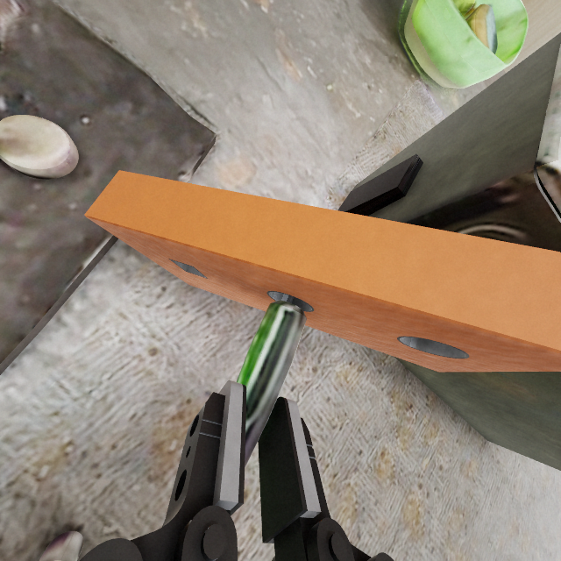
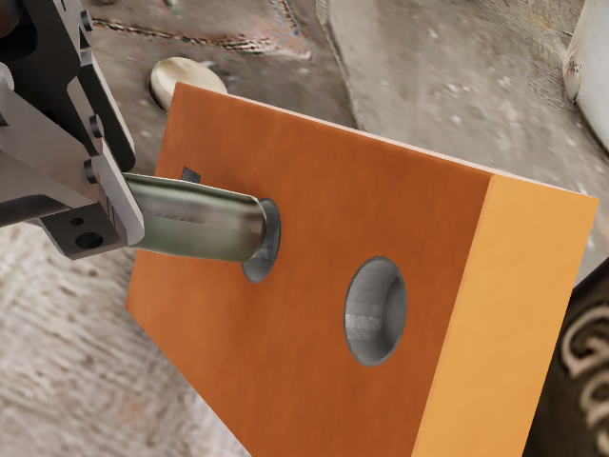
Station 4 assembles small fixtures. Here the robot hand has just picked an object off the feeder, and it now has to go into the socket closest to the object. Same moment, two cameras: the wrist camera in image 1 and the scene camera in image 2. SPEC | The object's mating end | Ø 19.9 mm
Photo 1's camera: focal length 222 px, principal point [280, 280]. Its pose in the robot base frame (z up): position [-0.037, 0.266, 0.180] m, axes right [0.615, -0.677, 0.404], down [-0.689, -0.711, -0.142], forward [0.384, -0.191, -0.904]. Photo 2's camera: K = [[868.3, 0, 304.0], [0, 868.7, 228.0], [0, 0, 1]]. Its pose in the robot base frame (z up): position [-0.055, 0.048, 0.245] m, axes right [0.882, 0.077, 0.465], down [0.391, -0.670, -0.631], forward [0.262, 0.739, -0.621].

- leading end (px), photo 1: [290, 306]
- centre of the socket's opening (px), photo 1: [290, 301]
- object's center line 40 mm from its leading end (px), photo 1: [257, 389]
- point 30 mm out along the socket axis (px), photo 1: [268, 360]
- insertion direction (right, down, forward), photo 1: [0.36, -0.88, 0.30]
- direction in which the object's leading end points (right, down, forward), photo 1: [0.38, -0.88, 0.29]
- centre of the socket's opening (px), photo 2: [259, 240]
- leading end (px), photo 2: [255, 231]
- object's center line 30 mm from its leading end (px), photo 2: [157, 215]
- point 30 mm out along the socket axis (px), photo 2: [163, 224]
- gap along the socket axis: 2.7 mm
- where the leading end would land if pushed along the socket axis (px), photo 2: [264, 232]
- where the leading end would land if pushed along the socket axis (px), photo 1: [292, 301]
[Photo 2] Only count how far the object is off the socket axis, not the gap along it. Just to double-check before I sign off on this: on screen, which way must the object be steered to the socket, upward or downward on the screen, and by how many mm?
Downward, 2.4 mm
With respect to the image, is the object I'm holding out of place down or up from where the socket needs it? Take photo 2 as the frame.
up
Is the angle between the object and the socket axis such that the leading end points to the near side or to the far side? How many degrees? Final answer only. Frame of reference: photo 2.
near side, 1°
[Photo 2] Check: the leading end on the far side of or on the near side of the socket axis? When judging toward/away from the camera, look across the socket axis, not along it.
near side
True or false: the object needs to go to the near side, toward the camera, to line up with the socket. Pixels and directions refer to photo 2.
False
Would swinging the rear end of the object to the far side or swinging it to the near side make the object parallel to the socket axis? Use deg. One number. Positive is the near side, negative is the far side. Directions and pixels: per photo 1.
+1
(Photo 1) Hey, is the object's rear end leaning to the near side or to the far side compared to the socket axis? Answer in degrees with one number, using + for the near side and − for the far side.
-1
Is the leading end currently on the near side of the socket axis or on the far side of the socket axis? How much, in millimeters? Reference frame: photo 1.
near side, 3.0 mm
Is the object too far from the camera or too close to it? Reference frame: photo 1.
Too close to the camera, by 3.0 mm.
